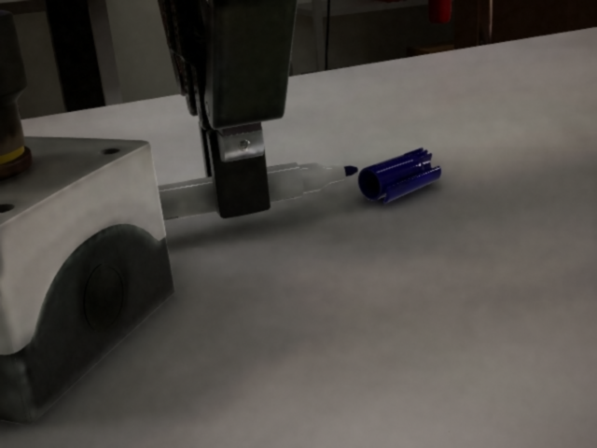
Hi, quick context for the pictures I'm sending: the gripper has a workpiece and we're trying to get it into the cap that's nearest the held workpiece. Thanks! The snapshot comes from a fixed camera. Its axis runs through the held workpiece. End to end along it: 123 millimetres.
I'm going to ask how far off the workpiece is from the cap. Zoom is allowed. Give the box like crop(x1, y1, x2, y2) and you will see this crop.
crop(290, 110, 400, 220)
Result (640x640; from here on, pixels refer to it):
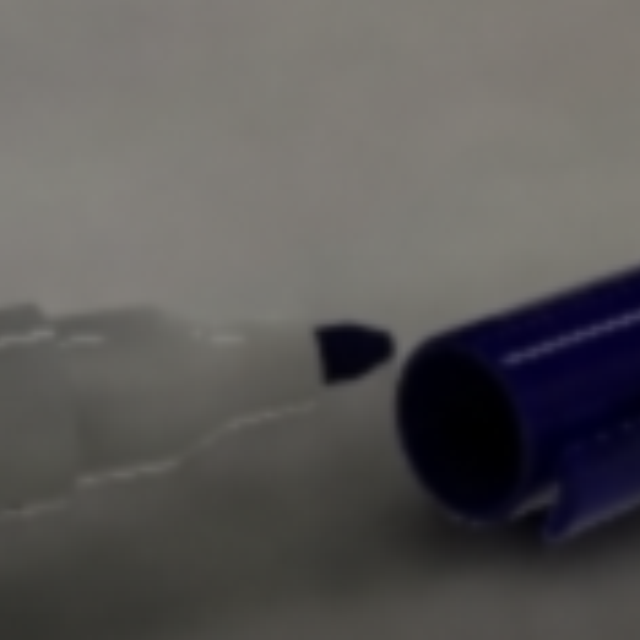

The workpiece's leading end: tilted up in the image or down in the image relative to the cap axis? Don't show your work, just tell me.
down

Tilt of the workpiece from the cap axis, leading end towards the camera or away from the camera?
towards

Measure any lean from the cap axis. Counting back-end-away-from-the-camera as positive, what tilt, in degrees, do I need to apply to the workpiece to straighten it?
-19 degrees
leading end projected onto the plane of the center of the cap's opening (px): (451, 323)
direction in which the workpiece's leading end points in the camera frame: [0.94, -0.18, 0.28]
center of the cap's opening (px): (461, 430)
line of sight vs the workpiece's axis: 68 degrees

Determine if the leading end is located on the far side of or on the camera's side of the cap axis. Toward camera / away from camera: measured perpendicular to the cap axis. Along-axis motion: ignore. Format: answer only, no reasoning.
camera's side

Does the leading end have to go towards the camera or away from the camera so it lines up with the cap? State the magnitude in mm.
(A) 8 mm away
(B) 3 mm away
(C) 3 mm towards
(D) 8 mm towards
B
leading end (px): (395, 343)
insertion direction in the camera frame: [0.76, -0.30, 0.58]
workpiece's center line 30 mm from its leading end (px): (25, 407)
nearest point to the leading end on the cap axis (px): (405, 451)
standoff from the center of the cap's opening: 6 mm

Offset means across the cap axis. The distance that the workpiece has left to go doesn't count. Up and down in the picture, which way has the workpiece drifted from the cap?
Up

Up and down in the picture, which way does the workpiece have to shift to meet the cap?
Down
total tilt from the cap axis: 21 degrees
